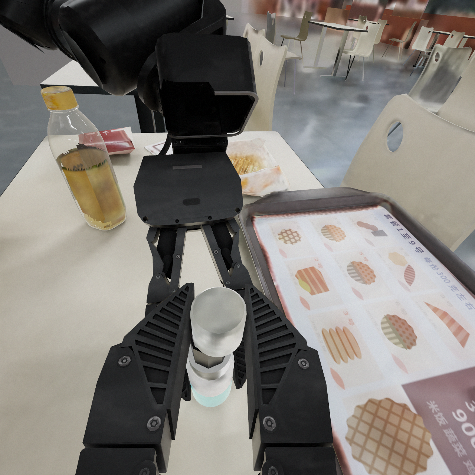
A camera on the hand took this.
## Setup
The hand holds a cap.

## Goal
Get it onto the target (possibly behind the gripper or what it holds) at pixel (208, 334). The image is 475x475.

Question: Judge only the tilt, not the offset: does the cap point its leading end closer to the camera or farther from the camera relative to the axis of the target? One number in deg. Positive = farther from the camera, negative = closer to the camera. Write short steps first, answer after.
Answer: Leading end at (218, 331)
20 mm back along its center line: (218, 314)
If it were straight, that would be at (218, 314)
The difference has a component of 0.6 px farther from the camera
At about 1.68 px/mm, that's 0.6 / 1.68 = 0.4 mm
Its rear end leans asin(0.4 / 20) = 1° that way, so its leading end points closer to the camera
Answer: -1
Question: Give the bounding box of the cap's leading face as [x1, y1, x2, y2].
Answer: [192, 308, 243, 357]
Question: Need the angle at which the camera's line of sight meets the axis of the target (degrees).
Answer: 25
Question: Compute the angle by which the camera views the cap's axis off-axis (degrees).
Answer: 26
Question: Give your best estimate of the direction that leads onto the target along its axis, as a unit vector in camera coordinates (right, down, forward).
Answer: [-0.06, 0.72, 0.70]
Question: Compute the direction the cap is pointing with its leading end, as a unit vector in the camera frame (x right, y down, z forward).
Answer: [-0.07, 0.73, 0.68]
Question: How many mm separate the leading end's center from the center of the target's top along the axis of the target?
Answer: 7.8 mm
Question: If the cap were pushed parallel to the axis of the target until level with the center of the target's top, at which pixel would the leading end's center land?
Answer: (218, 336)
